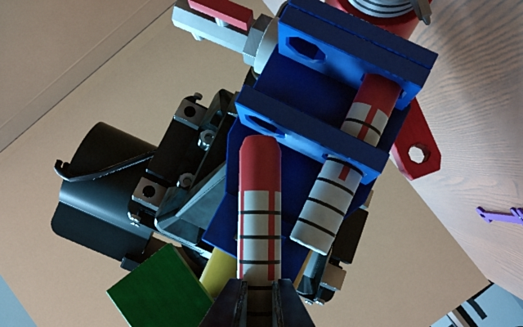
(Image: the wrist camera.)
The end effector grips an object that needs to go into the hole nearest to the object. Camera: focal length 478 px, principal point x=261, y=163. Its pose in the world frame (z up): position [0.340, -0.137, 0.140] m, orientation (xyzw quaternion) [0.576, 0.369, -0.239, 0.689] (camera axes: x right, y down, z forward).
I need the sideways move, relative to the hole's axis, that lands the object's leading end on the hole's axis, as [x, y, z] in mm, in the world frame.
[1.7, -6.2, 1.3]
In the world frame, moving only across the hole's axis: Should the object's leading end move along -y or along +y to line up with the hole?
-y
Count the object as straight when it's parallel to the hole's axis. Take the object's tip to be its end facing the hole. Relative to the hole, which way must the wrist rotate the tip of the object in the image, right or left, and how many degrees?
Right, 26 degrees
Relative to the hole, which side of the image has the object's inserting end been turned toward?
Left
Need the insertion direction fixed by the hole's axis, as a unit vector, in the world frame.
[-0.36, -0.28, -0.89]
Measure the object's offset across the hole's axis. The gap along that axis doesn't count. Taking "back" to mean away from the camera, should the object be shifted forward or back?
back
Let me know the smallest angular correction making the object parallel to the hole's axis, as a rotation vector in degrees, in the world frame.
[9, -24, 4]
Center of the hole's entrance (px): x=265, y=126
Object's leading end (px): x=260, y=137
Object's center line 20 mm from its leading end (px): x=259, y=230
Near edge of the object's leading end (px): x=262, y=133
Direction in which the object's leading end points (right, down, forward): [0.01, -0.99, 0.15]
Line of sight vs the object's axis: 78°
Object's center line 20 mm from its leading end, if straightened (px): x=218, y=220
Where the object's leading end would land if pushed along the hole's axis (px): x=268, y=121
